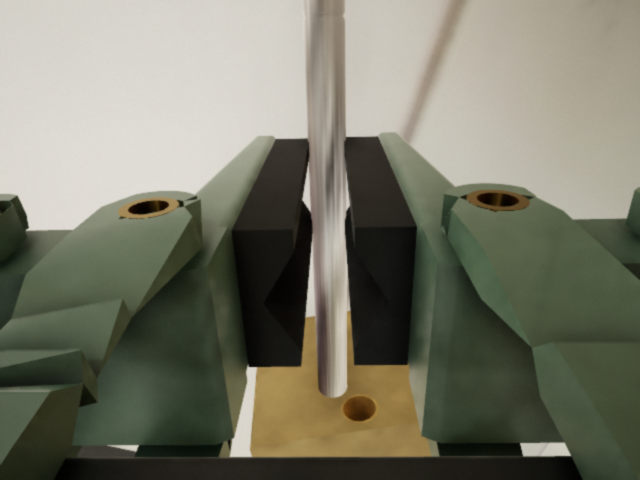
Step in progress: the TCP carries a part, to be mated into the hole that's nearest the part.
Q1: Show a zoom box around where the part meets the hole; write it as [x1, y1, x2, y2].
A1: [260, 300, 440, 480]
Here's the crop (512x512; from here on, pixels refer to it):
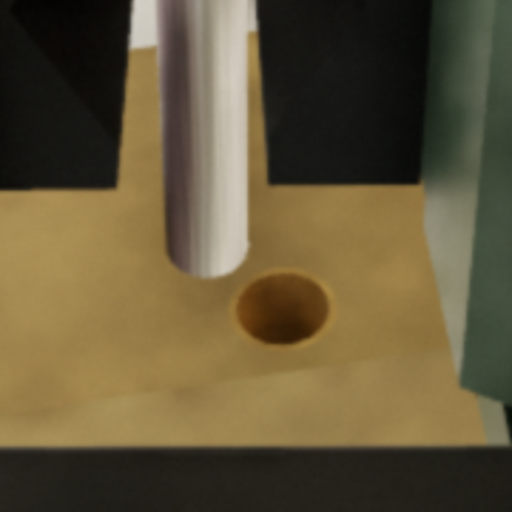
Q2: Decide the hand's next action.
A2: Swing the part's tail end 5.3 degrees to the left, pivoting on its leading end. Shift the part 0.7 cm to the right and 0.1 cm toward the viewer. Then push it straight in.
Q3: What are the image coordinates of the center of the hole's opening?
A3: [282, 308]
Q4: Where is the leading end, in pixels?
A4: [206, 249]
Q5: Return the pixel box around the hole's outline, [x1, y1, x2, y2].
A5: [236, 273, 329, 345]
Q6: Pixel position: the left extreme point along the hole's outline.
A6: [236, 313]
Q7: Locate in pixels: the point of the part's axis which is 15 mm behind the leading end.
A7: [203, 130]
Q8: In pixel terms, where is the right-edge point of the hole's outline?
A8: [329, 302]
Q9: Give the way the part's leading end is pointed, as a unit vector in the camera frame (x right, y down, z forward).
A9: [0.03, 0.90, 0.44]
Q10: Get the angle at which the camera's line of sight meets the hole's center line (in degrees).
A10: 43.8 degrees
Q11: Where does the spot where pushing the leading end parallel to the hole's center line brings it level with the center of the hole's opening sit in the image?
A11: [215, 306]
